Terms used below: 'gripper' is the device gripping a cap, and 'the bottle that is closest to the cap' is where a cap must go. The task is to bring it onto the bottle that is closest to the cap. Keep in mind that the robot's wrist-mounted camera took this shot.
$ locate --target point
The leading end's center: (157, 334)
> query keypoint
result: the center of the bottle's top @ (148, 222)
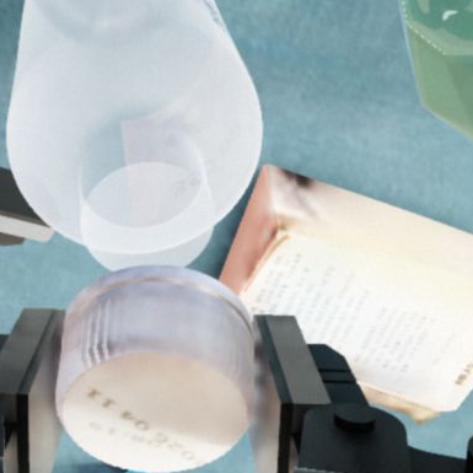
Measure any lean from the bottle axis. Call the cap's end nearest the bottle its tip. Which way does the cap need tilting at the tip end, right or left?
Left

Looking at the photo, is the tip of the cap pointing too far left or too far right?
It's pointing too far right.

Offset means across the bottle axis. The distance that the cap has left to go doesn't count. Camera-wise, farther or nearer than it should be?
Farther

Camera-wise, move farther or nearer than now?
Nearer

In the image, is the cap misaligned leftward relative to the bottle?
Yes

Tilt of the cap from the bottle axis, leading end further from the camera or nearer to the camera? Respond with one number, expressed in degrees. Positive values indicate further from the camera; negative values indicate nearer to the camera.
-7
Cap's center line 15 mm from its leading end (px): (155, 403)
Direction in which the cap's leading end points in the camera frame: [0.04, -0.61, 0.79]

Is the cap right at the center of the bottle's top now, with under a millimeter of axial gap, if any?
No
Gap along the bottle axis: 18.6 mm
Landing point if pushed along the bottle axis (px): (147, 275)
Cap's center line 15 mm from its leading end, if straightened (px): (167, 393)
